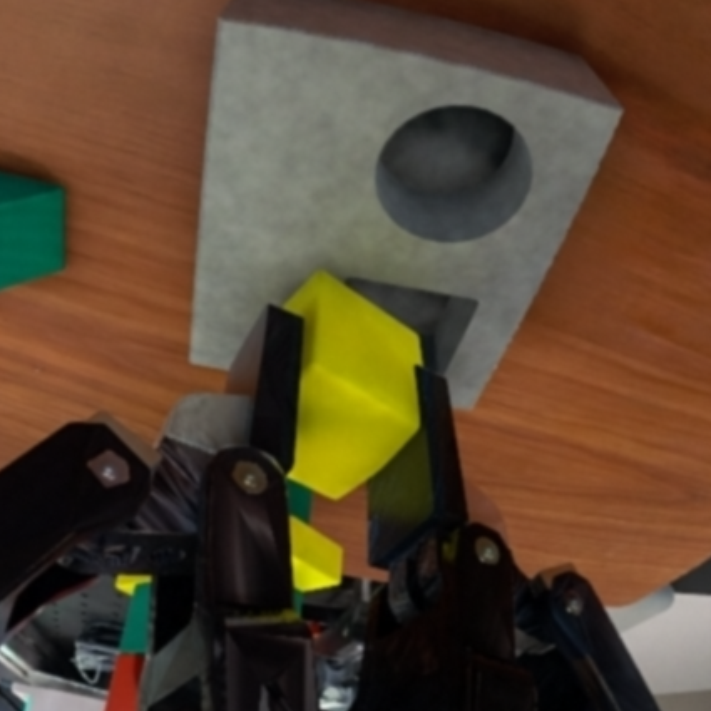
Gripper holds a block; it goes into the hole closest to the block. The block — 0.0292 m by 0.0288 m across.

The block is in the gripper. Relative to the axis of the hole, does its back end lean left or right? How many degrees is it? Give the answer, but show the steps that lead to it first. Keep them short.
Leading end at [329, 341]
20 mm back along its center line: [326, 405]
If it were straight, that would be at [324, 412]
The difference has a component of 3.1 px right
At about 4.97 px/mm, that's 3.1 / 4.97 = 0.6 mm
Its back end leans asin(0.6 / 20) = 2° that way, so its leading end points left
So: 2° right
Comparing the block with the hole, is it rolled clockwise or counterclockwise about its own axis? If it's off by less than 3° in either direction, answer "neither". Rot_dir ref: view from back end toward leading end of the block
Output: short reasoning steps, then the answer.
Across its leading end, its midline runs from [277, 308] to [377, 371]
Matched to the hole, that would run from [266, 330] to [391, 351]
So it's rolled about 27° clockwise
So: clockwise
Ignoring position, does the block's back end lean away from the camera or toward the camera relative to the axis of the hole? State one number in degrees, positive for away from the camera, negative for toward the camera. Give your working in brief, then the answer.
If it were straight, the block would be seen about 46° from end-on
It's seen about 40° from end-on
Its back end leans 46 - 40 = 6° toward the camera, so its leading end points away from the camera
So: -6
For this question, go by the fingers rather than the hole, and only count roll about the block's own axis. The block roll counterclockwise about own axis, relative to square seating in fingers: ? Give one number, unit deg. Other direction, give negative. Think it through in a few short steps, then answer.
Across its leading end, its midline runs from [277, 308] to [377, 371]
Square in the fingers, that would run from [271, 316] to [384, 364]
So it's rolled about 10° clockwise
So: -10
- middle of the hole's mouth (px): [395, 337]
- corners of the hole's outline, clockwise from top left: [345, 275], [480, 300], [437, 388], [318, 369]
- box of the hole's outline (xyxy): [318, 275, 480, 388]
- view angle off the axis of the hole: 46°
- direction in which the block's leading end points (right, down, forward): [0.08, -0.55, 0.83]
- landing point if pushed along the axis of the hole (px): [329, 335]
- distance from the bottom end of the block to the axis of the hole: 14.9 mm
